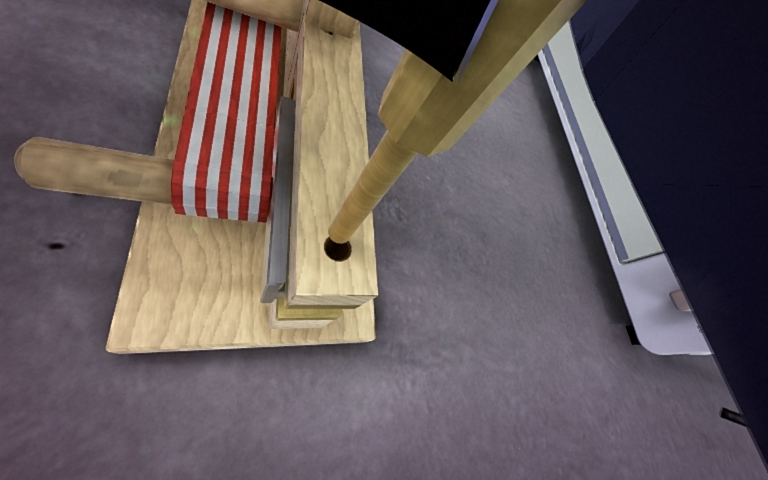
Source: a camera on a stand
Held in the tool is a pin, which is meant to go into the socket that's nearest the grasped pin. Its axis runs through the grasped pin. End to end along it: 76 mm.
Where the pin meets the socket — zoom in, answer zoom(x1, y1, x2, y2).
zoom(280, 170, 400, 290)
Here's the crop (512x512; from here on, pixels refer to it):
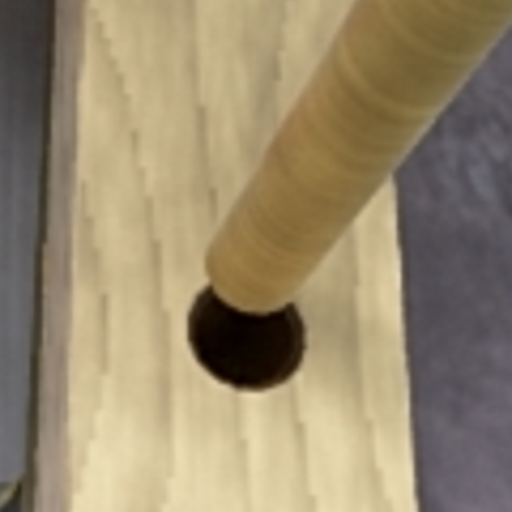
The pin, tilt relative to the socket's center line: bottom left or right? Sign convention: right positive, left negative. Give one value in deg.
1
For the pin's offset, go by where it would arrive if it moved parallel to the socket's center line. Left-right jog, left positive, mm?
-1.2 mm
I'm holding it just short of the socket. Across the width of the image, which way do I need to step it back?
To the right.
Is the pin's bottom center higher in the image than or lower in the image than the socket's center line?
higher
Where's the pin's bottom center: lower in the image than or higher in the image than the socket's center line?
higher
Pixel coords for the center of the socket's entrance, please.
[248, 331]
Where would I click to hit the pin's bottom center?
[247, 276]
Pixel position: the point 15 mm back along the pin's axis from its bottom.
[324, 165]
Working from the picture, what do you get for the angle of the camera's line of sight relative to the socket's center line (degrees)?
27
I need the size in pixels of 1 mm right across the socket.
15.5
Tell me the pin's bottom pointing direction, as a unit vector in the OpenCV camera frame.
[-0.39, 0.37, 0.84]
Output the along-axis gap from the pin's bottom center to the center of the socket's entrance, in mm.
3.5
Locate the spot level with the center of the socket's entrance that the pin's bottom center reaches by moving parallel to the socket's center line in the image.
[231, 297]
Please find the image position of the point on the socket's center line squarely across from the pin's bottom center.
[264, 311]
